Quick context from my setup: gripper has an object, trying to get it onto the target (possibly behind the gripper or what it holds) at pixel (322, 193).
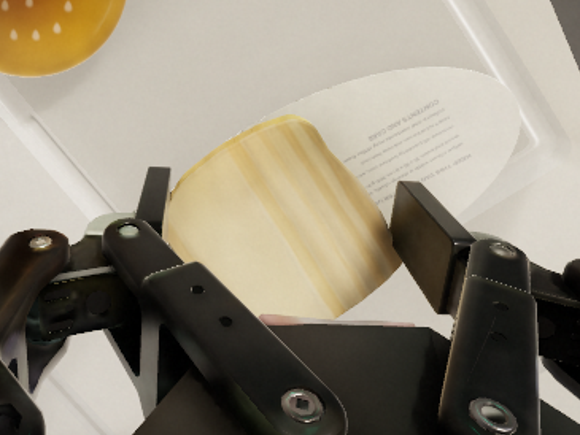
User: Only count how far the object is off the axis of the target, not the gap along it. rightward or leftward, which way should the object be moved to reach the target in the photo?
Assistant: rightward
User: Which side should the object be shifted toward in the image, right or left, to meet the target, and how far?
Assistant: Right, 18.7 mm
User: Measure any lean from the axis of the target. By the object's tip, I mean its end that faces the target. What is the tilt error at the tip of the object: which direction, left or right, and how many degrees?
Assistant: Left, 4.7°
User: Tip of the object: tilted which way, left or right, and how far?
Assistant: 4.7° to the left
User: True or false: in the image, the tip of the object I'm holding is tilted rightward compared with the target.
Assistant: False
